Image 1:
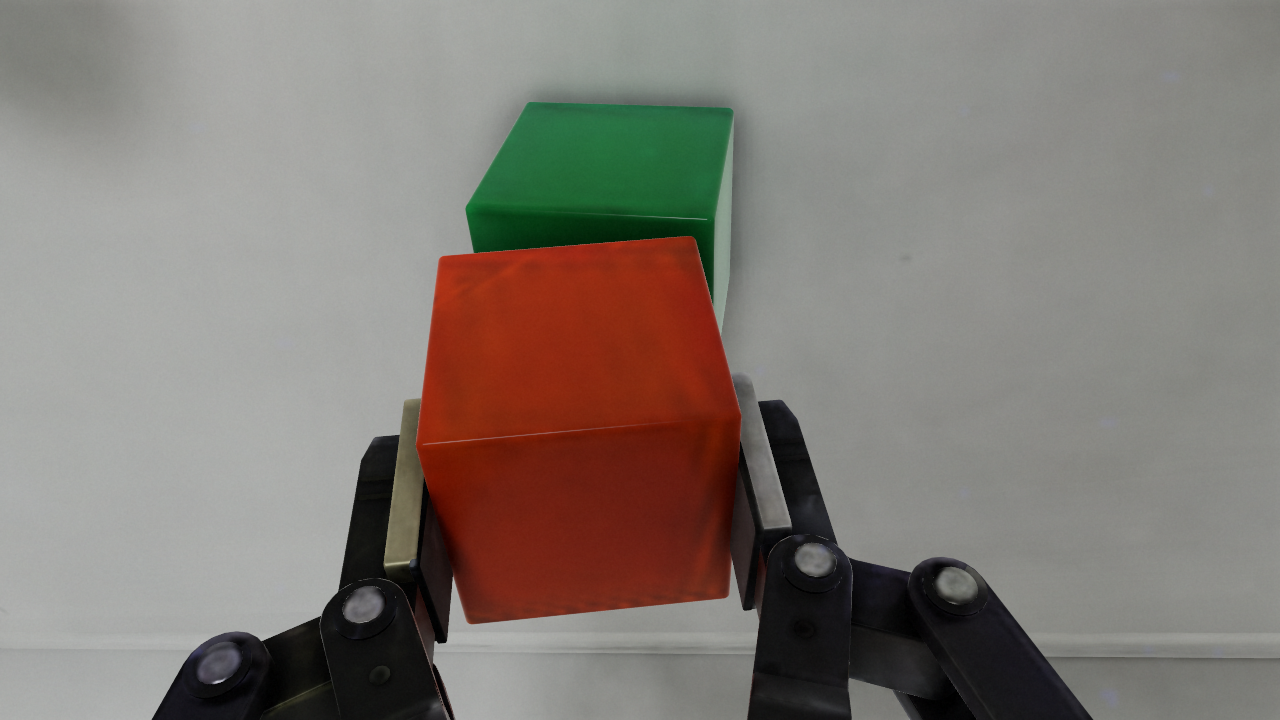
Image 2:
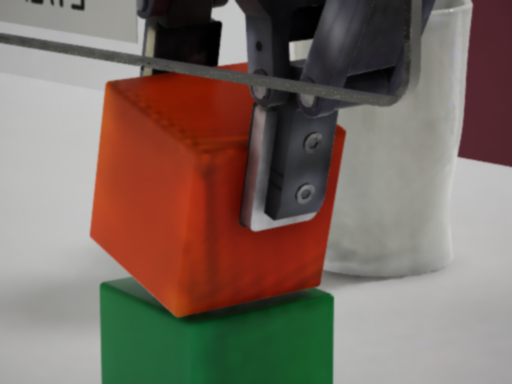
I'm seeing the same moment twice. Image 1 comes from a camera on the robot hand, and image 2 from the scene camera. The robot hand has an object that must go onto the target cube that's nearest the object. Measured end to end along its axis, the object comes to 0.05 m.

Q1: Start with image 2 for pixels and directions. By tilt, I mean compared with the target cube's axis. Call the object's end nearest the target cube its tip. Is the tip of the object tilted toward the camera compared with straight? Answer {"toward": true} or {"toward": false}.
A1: {"toward": false}

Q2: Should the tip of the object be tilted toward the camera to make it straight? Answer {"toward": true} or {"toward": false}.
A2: {"toward": true}

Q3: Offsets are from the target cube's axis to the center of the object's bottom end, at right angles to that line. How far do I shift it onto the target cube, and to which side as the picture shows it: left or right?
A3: 3.3 mm to the right

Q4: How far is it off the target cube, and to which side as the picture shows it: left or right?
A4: 3.3 mm to the left

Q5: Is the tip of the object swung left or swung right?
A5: It's swung left.

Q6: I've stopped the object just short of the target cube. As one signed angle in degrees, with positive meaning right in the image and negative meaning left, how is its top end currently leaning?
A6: 7°

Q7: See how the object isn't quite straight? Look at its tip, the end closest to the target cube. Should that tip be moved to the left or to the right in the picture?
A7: Right

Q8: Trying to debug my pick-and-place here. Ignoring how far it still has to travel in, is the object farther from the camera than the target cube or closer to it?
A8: Farther

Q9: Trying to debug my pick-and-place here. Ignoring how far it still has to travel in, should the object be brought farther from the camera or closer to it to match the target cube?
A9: Closer
